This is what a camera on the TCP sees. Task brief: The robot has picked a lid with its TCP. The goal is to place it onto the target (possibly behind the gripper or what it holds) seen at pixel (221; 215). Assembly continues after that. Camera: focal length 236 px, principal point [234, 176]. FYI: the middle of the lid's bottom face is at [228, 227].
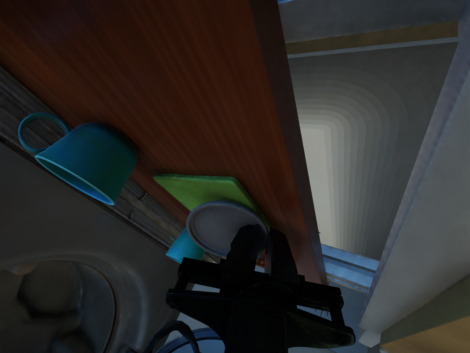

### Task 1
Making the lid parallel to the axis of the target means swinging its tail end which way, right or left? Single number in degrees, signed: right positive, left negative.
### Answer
-8
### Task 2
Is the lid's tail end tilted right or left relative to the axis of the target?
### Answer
right
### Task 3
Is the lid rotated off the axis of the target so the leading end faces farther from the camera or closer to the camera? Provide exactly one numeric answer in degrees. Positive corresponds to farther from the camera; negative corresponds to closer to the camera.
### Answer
25
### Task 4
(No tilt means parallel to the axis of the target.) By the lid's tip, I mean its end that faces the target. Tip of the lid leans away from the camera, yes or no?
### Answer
Yes
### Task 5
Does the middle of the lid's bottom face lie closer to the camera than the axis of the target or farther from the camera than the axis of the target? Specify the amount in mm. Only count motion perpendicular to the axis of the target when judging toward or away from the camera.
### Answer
Can't tell exactly from this view: somewhere between 32.0 mm closer and 18.0 mm closer. A closer look or another angle would help.
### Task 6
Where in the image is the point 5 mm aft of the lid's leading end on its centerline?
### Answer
[226, 232]
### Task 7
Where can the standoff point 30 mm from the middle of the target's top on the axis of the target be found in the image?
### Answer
[205, 245]
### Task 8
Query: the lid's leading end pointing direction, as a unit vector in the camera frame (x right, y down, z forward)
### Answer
[0.19, -0.61, 0.77]
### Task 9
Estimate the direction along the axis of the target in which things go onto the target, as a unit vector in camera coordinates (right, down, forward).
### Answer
[0.42, -0.79, 0.44]
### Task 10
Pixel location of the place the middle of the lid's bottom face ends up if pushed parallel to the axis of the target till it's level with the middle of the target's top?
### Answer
[235, 213]
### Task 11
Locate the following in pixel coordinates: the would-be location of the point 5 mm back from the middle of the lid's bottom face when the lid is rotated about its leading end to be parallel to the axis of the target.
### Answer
[225, 233]
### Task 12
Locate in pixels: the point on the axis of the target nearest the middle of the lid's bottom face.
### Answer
[214, 228]
